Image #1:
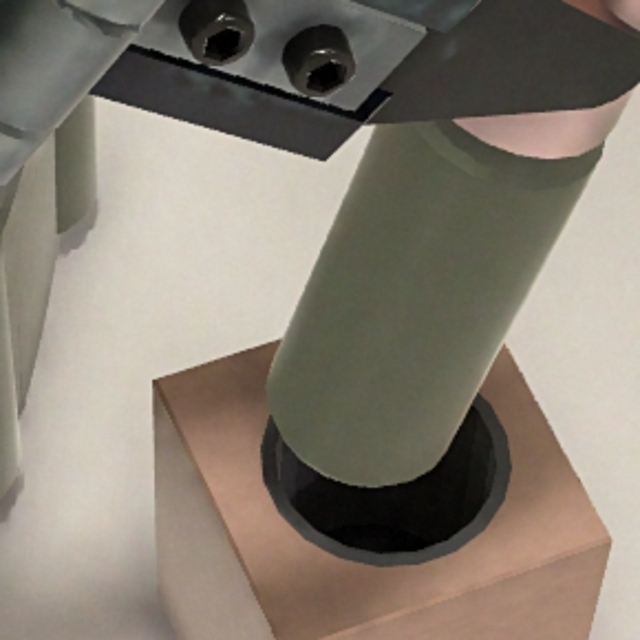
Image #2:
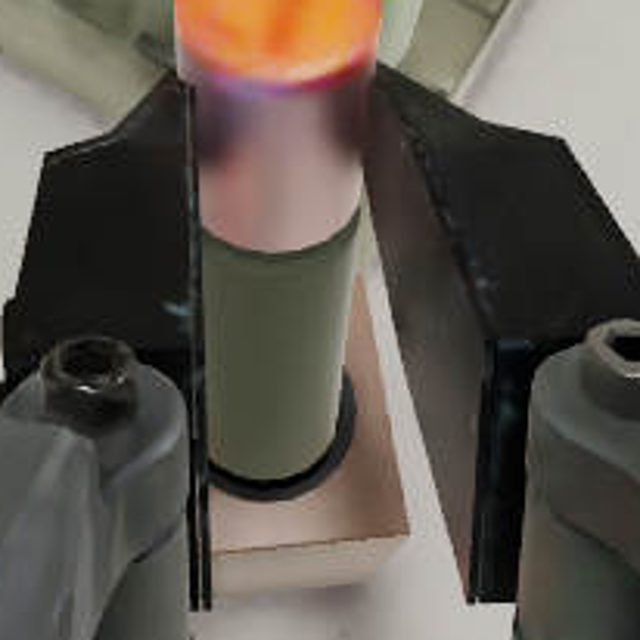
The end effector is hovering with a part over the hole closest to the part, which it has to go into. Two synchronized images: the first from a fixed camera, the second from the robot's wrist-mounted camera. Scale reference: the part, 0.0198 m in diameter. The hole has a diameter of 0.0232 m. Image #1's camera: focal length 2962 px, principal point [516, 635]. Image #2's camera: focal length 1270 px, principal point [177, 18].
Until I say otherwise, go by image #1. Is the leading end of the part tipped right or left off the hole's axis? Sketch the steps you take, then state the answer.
Leading end at [353, 418]
30 mm back along its center line: [445, 228]
If it were straight, that would be at [369, 245]
The difference has a component of 74.5 px right
At about 10.56 px/mm, that's 74.5 / 10.56 = 7.1 mm
Its top leans asin(7.1 / 30) = 14° that way, so its leading end points left
So: left
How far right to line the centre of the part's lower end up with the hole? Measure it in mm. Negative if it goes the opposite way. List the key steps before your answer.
Leading end at [353, 418], hole at [386, 458]
Gap along the axis ≈ 8.3 mm
Pushed straight in, it lands at [350, 461]
Its miss has a component of 35.8 px left
Scale that way ≈ 9.48 px/mm
Offset = 35.8 / 9.48 = 3.8 mm
So: 3.8
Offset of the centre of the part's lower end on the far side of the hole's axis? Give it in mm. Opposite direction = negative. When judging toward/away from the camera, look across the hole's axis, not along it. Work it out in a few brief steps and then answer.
Image #1: leading end at [353, 418], hole at [386, 458]
Image #2: leading end at [262, 417], hole at [263, 405]
Let g be the gap along the axis, d the offset away from image #1's camera, and s the offset to the right in image #1
s ≈ -3.8 mm
In image #1 it looks 3.7 mm out along the axis: 0.53 g + 0.84 d + 0.01 s = 3.7
In image #2 it looks 0.2 mm across the axis (right is positive): -0.99 d + 0.15 s = 0.2
Solving: g = 8.3 mm, d = -0.8 mm
So: -0.8
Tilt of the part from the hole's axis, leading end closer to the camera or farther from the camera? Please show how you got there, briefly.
Leading end at [353, 418]
30 mm back along its center line: [445, 228]
If it were straight, that would be at [369, 245]
The difference has a component of 31.8 px farther from the camera
At about 8.54 px/mm, that's 31.8 / 8.54 = 3.7 mm
Its top leans asin(3.7 / 30) = 7° that way, so its leading end points closer to the camera
So: closer
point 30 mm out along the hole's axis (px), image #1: [404, 293]
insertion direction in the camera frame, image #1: [-0.10, 0.48, 0.87]
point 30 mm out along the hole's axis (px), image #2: [276, 342]
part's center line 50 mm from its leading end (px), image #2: [271, 183]
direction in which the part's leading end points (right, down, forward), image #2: [0.03, 0.73, 0.69]
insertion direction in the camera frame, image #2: [0.00, 0.52, 0.85]
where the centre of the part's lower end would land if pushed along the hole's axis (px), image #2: [259, 432]
